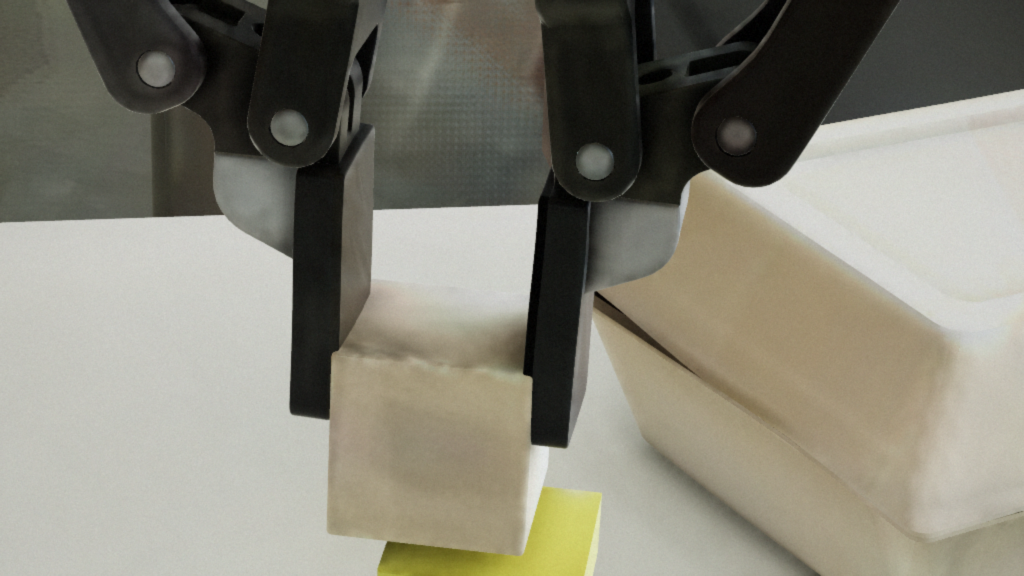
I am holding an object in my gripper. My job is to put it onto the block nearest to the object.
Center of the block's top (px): (492, 529)
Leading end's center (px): (440, 501)
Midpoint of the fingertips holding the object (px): (442, 403)
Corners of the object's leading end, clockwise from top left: (362, 448), (548, 469), (523, 558), (325, 536)
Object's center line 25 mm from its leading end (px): (447, 345)
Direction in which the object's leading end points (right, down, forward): [-0.05, 0.92, 0.39]
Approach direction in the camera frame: [-0.05, 0.90, 0.44]

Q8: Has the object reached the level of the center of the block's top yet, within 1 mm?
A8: No
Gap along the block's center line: 4.1 mm
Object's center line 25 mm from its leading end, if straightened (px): (446, 350)
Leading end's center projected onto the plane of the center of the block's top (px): (439, 525)

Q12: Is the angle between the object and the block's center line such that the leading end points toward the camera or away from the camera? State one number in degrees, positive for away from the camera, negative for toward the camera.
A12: -3.1

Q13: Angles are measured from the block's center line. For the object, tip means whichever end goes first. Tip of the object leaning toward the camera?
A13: Yes

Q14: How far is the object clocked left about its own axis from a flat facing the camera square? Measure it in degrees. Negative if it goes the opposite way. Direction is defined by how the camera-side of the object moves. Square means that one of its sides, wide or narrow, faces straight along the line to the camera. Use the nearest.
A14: 8.0

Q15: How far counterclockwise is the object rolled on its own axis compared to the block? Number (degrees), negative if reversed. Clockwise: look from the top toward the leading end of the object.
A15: -0.1
